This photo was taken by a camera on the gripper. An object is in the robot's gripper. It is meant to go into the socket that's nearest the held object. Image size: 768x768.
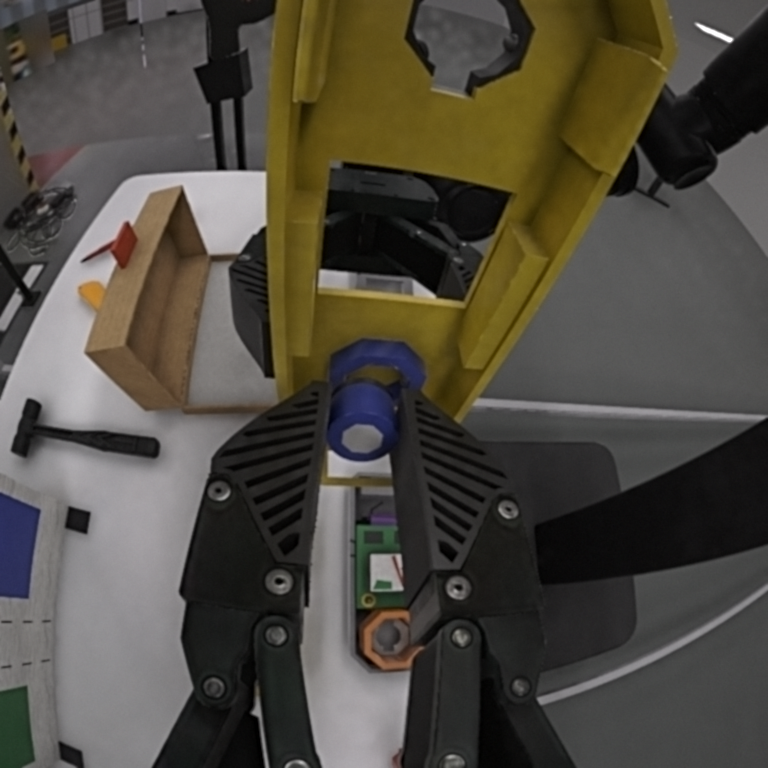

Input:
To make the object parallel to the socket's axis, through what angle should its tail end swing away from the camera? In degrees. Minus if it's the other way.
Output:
19

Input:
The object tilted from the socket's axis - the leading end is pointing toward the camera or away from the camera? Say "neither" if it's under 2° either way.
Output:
away

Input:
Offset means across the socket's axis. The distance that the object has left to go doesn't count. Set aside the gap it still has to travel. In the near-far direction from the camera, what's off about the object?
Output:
It's too near the camera.

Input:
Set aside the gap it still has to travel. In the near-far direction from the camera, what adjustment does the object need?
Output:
Move it farther from the camera.
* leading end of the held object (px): (361, 398)
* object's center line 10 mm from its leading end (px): (361, 418)
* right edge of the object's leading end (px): (391, 397)
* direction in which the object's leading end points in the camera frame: [-0.05, -0.60, 0.80]
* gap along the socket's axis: 10.3 mm
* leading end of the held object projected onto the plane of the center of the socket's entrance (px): (360, 374)
